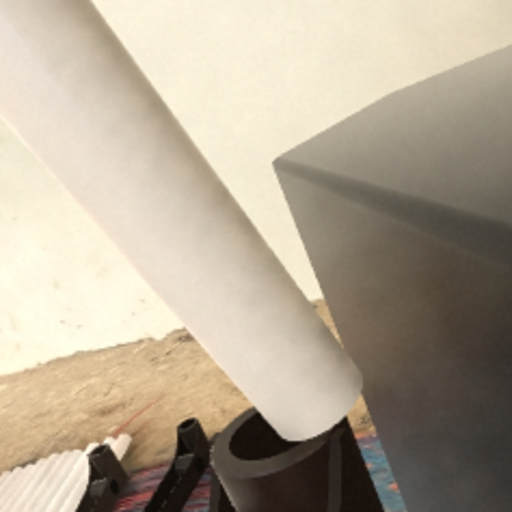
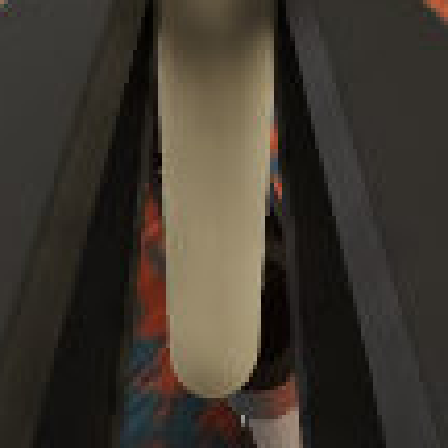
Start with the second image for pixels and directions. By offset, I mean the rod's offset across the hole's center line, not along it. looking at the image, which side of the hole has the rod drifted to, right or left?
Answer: left
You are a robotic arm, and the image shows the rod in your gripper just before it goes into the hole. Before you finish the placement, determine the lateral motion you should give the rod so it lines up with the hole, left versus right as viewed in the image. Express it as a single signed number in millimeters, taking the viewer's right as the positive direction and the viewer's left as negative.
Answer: +6 mm
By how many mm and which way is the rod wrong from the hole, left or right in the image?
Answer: 6 mm left
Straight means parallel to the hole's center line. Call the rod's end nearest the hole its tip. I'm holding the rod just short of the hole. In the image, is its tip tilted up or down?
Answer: Down
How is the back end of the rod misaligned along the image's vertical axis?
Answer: Tilted up
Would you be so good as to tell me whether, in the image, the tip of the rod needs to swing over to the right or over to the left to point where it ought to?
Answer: It needs to swing 4° over to the right.
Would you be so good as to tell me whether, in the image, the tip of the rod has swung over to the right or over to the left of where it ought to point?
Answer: It has swung 4° over to the left.
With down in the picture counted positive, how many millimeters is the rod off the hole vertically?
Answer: 4 mm
